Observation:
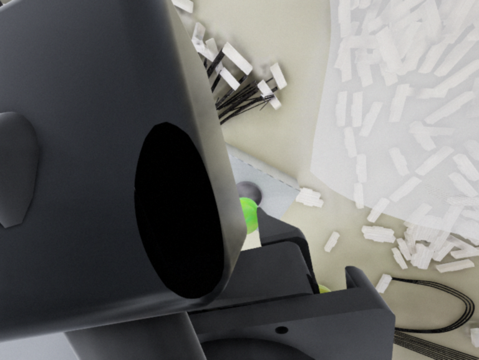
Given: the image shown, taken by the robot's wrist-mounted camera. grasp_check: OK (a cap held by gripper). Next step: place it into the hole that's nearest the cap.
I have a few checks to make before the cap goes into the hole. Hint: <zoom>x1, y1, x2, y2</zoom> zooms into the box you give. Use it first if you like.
<zoom>200, 150, 300, 250</zoom>
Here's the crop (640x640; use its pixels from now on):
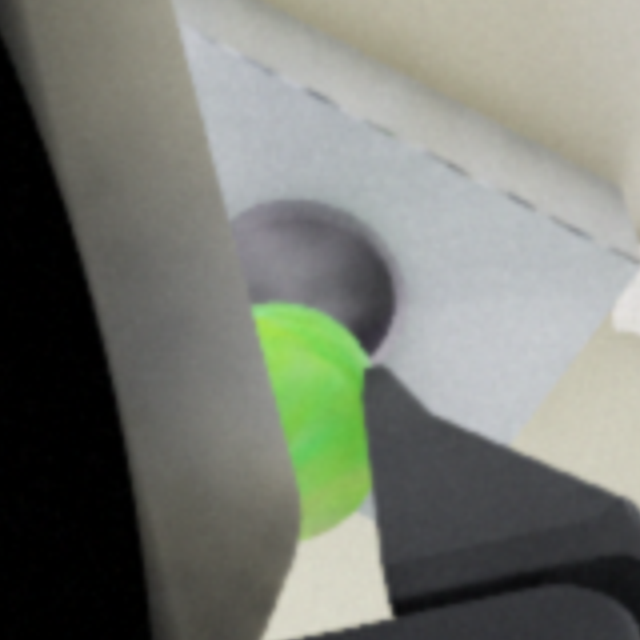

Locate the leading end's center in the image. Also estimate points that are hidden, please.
(279, 392)

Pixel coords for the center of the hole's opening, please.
(300, 297)

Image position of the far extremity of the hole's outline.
(275, 372)

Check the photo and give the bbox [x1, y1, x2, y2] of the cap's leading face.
[183, 301, 376, 479]

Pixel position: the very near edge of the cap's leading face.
(306, 305)

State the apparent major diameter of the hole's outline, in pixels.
189 px

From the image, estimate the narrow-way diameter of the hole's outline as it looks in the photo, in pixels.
164 px

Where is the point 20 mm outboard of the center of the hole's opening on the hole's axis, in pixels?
(279, 359)

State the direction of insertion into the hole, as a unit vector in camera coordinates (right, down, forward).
[0.20, -0.38, 0.90]

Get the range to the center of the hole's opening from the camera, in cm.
17.4 cm

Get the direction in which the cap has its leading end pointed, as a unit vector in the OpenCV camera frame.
[0.07, -0.24, 0.97]

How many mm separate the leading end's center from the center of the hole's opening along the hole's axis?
17.0 mm

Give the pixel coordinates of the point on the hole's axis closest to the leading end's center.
(282, 349)

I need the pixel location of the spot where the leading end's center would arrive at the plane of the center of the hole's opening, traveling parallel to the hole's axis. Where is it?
(297, 337)

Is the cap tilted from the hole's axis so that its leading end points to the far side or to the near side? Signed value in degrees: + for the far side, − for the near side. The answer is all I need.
+10

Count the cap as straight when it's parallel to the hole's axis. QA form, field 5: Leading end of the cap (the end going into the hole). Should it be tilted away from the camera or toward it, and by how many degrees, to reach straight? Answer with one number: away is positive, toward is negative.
-10°

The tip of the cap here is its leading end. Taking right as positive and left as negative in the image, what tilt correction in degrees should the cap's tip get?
5°

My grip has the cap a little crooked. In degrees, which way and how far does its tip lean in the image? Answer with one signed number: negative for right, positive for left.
5°

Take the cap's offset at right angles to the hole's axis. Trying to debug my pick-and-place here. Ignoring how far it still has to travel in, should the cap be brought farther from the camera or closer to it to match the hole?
Closer

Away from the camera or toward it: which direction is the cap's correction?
Toward the camera.

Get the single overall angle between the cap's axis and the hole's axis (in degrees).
11°
